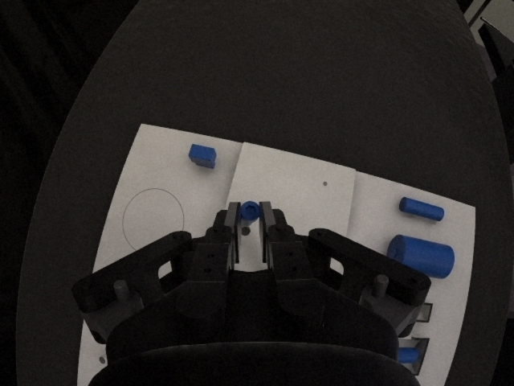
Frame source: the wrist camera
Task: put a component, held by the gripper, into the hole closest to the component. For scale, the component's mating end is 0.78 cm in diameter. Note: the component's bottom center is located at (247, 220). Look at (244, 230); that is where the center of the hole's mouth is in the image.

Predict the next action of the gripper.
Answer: Tilt the component's tail end 6 deg left and 5 deg down in the image, pivoting on its bottom. Shift the component 3 mm left and 4 mm down in the image. Then guide it straight in.
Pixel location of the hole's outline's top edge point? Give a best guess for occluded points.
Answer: (244, 224)
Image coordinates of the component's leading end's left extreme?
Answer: (241, 220)
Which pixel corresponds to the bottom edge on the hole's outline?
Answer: (244, 235)
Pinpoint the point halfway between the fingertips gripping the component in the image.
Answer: (250, 220)
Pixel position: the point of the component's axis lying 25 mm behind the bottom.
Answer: (250, 211)
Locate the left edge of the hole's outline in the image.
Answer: (239, 230)
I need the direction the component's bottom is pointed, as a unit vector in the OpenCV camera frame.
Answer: [-0.11, 0.34, 0.93]
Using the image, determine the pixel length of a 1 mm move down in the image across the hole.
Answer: 1.2
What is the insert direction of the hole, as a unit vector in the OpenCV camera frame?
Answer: [-0.01, 0.25, 0.97]
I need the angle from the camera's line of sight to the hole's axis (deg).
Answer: 7 deg
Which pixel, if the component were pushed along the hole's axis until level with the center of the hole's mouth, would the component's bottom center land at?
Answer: (248, 225)
